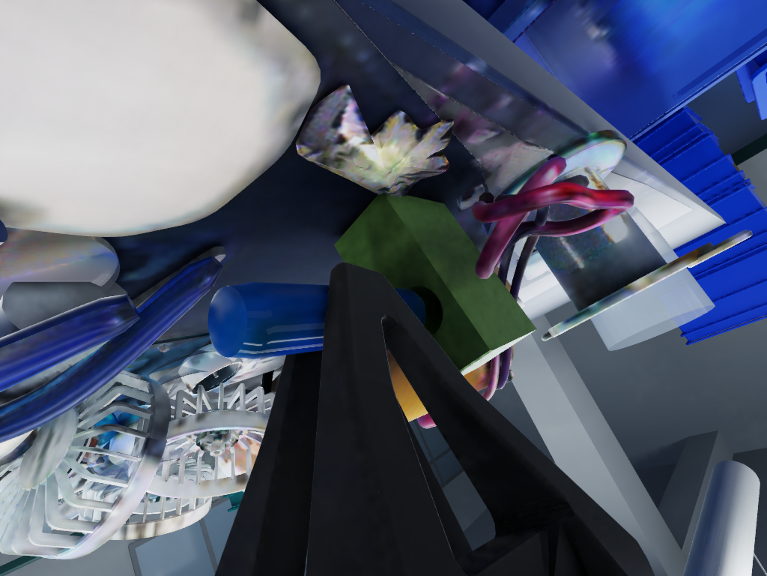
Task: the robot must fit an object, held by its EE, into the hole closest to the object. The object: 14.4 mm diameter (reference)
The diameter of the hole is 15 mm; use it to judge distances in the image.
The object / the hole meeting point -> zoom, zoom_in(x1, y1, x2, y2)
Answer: zoom_in(220, 180, 500, 460)
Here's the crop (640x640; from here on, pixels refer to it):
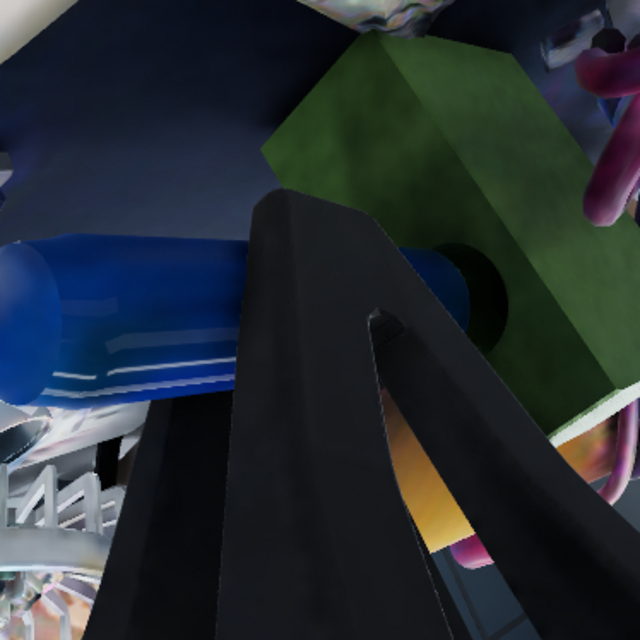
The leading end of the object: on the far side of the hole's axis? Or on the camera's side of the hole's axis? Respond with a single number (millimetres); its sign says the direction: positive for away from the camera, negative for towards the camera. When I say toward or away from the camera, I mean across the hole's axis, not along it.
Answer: 3
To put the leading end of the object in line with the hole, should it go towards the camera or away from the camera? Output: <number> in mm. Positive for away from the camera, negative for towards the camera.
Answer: -3
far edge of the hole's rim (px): x=405, y=313
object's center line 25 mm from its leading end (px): x=291, y=311
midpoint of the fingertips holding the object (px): x=273, y=245
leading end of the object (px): x=428, y=305
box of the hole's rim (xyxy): [404, 242, 508, 363]
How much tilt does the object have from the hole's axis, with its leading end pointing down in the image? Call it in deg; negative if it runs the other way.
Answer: 4.9
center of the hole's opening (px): x=454, y=303
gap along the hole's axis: 1 mm
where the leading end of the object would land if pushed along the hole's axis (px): x=431, y=304
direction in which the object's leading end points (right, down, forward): [0.62, 0.02, 0.79]
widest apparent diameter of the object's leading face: 112 px
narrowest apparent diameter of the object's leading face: 91 px
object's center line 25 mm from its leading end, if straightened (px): x=295, y=331
